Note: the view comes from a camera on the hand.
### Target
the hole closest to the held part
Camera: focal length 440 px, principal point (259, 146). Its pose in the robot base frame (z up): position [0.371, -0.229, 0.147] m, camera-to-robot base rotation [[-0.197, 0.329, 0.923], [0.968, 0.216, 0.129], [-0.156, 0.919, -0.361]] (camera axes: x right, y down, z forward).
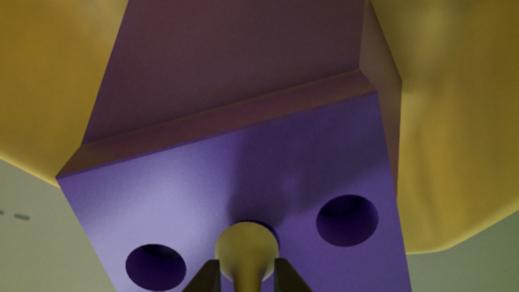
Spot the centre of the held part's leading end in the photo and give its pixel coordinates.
(246, 248)
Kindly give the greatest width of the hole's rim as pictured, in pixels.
61
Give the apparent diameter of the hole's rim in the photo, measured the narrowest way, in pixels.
50
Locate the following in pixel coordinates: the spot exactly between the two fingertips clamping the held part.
(247, 277)
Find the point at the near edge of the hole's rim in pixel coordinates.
(249, 219)
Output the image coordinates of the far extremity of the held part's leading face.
(246, 274)
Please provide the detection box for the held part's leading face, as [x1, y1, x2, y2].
[215, 221, 277, 273]
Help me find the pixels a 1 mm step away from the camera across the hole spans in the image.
2.7
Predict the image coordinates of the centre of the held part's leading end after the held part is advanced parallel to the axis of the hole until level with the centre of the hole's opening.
(246, 229)
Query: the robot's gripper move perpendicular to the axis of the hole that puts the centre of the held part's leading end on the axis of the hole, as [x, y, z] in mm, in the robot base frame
[3.7, 2.3, 3.7]
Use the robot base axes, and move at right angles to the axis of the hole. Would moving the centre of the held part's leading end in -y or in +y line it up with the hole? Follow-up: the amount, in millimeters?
2.3 mm +y
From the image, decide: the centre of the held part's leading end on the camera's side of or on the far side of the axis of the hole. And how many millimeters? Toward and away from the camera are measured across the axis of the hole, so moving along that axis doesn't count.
5.6 mm to the camera's side
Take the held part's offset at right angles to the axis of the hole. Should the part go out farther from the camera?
Yes
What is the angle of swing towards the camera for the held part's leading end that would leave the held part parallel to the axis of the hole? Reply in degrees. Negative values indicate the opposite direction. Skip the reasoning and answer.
+2.6
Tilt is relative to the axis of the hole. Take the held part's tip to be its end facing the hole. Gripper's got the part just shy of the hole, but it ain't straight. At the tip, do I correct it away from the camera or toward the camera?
Toward
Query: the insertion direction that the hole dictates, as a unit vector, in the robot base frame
[0.71, 0.00, -0.71]
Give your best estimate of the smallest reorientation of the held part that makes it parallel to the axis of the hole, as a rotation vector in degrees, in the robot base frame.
[-1, 2, -1]
